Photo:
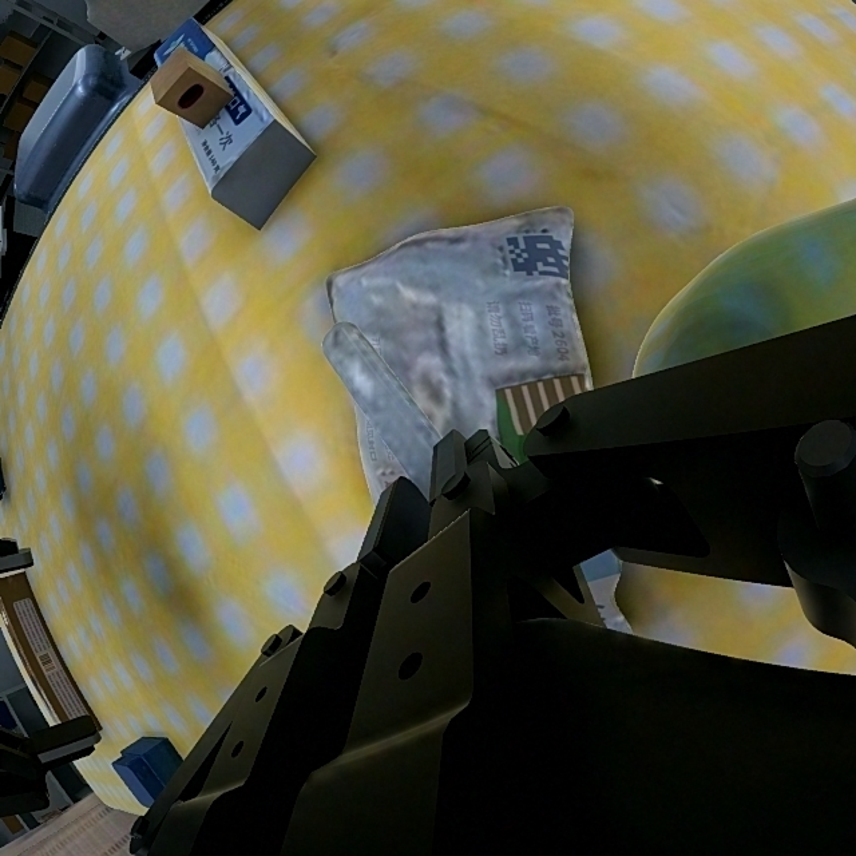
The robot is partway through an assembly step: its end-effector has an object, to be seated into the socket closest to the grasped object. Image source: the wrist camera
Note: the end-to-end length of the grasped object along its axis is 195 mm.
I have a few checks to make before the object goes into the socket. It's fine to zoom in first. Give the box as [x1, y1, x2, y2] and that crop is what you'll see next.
[90, 0, 600, 510]
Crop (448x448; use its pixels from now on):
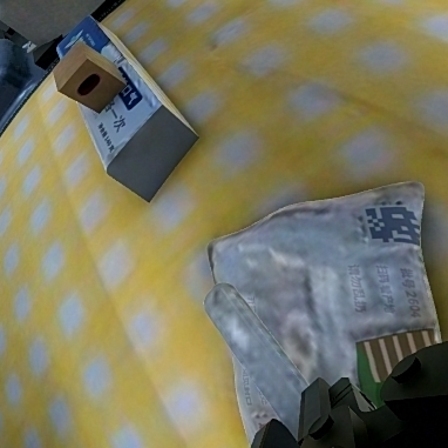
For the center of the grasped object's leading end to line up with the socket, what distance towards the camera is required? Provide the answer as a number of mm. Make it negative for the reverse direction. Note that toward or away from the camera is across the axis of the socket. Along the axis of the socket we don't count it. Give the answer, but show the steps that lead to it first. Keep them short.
Leading end at (213, 288), socket at (88, 84)
Gap along the axis ≈ 172.0 mm
Pushed straight in, it lands at (105, 77)
Its miss has a component of 1.1 px away from the camera
Scale that way ≈ 1.24 px/mm
Offset = 1.1 / 1.24 = 0.9 mm
So: 0.9
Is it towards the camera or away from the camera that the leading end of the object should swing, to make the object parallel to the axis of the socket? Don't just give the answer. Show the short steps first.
If it were straight, the object would be seen about 65° from end-on
It's seen about 54° from end-on
Its back end leans 65 - 54 = 11° towards the camera, so its leading end points away from the camera
So: Towards
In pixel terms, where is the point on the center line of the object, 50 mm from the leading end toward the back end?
(286, 395)
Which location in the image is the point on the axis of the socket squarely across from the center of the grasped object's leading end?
(187, 301)
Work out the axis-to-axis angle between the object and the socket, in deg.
13°
